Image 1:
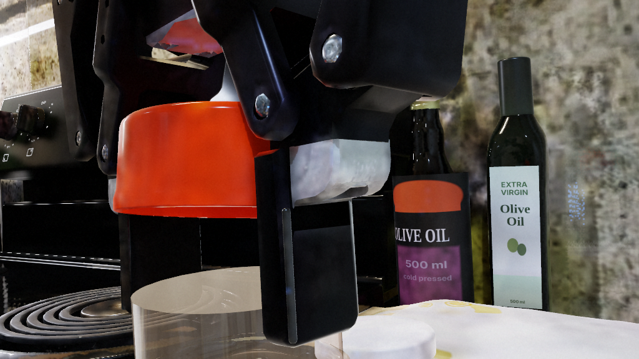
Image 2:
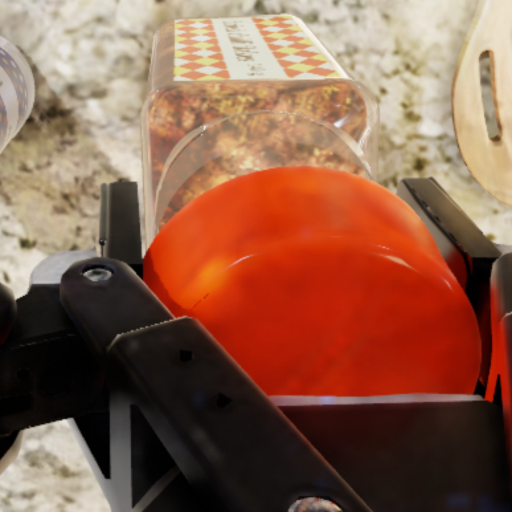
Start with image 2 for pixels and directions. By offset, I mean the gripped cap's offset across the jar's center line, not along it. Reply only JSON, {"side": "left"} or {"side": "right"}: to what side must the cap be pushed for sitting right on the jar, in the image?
{"side": "right"}
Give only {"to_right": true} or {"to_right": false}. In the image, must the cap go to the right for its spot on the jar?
{"to_right": true}
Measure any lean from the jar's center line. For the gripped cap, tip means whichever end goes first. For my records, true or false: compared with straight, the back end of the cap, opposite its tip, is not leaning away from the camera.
False
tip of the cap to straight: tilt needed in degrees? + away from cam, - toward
+7.5°
